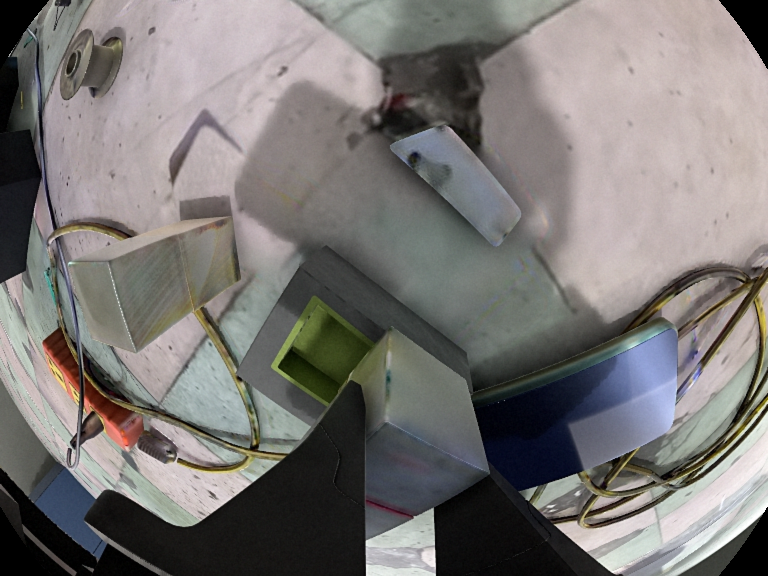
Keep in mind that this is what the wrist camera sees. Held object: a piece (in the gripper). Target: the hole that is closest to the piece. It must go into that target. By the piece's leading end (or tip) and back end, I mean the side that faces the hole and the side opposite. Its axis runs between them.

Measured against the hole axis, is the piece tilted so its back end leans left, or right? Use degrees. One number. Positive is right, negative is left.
5
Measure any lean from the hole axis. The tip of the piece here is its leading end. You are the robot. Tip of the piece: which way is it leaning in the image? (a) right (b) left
b
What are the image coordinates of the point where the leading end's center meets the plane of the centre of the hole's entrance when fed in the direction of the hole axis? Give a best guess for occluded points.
(404, 371)
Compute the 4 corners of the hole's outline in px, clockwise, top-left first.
(316, 304), (407, 370), (352, 418), (273, 364)
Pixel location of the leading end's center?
(402, 383)
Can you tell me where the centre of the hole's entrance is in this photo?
(336, 368)
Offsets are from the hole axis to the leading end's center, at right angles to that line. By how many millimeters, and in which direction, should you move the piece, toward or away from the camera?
8 mm away from the camera
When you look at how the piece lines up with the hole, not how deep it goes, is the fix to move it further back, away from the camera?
Yes
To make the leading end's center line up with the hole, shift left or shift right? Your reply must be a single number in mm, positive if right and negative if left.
-26
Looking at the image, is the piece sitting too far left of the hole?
No
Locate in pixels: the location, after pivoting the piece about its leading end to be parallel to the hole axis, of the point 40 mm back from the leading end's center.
(390, 472)
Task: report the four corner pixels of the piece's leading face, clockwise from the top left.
(390, 324), (471, 378), (412, 427), (335, 385)
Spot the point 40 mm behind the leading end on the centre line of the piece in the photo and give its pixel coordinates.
(403, 474)
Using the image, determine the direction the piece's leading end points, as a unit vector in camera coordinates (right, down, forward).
[0.04, -0.38, 0.92]
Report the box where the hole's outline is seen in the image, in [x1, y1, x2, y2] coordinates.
[273, 304, 407, 418]
